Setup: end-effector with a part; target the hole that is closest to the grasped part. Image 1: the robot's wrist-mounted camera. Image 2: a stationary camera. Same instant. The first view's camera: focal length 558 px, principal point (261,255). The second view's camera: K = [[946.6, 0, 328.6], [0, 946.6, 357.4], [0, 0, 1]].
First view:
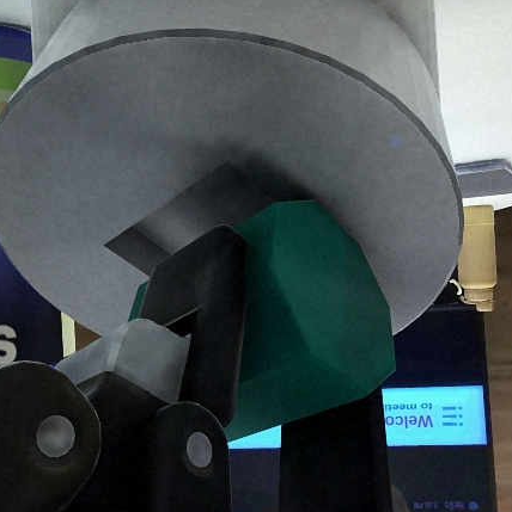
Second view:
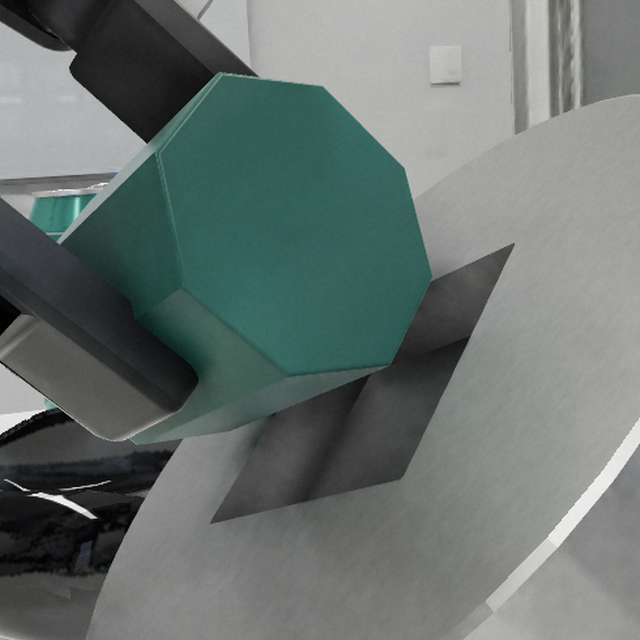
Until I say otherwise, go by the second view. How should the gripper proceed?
Move the part 11.1 mm nearer to the camera. Then guide it straight in.

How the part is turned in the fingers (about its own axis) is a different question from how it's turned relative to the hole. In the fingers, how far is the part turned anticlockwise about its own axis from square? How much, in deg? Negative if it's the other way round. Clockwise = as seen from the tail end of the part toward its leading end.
1

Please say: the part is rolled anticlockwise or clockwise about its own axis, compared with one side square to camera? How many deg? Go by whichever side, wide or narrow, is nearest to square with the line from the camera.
anticlockwise, 35°

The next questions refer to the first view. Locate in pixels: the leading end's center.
(267,260)

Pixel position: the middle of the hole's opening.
(221,254)

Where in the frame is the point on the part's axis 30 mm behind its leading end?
(254,371)

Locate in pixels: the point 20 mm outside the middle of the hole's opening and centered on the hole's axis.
(210,323)

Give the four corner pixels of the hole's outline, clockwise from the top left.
(103,245), (227,160), (341,262), (216,322)

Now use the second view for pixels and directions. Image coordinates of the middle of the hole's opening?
(356,388)

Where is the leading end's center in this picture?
(322,361)

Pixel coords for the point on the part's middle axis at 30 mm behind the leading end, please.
(163,221)

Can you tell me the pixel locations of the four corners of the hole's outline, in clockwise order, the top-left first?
(326,330), (516,241), (402,479), (208,524)

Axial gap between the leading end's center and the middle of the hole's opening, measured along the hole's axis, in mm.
2.5 mm

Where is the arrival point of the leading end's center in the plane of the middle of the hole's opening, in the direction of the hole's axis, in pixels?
(334,372)

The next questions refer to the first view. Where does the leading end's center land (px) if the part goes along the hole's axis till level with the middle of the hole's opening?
(267,252)

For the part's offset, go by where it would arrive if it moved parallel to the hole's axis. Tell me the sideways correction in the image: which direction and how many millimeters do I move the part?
Left, 10.8 mm

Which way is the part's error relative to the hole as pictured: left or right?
Right

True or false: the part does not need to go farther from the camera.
False

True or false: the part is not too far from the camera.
True

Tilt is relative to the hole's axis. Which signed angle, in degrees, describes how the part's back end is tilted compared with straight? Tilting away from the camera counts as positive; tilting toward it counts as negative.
-2°

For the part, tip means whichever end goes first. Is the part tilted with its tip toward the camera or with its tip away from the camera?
It's tilted 2° with its tip away from the camera.
